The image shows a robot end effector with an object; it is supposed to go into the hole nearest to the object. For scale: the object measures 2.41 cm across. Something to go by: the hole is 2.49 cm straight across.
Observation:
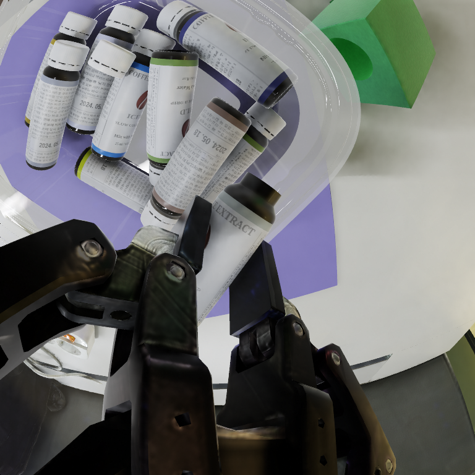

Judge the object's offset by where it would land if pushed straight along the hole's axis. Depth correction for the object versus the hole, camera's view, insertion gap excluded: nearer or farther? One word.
nearer

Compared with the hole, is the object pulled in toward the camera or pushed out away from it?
Pushed out

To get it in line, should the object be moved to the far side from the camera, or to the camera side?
To the camera side, 2.3 mm.

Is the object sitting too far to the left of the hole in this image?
No

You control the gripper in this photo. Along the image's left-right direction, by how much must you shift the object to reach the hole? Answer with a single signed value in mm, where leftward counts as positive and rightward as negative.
+2.3 mm

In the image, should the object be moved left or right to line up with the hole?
Left
